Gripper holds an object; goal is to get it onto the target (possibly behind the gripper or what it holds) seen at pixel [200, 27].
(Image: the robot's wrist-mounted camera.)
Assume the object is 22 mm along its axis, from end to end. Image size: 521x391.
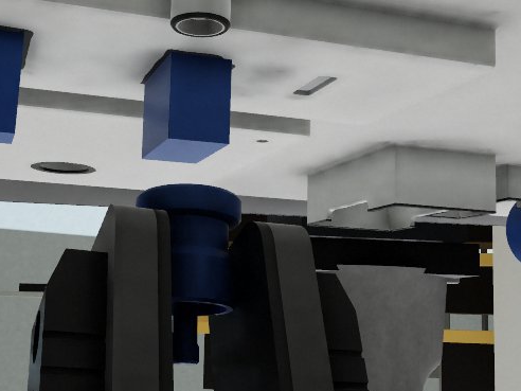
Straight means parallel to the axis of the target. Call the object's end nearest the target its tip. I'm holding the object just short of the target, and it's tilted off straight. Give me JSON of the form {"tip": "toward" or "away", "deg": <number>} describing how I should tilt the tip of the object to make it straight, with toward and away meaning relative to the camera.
{"tip": "toward", "deg": 9}
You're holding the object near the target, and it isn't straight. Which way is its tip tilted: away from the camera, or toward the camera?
away
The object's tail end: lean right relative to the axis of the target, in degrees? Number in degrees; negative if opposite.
0
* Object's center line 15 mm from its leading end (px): (185, 309)
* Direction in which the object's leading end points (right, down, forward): [0.02, -0.96, 0.27]
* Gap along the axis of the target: 24.2 mm
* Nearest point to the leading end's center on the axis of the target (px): (194, 199)
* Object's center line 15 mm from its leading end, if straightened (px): (185, 310)
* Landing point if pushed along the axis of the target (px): (194, 27)
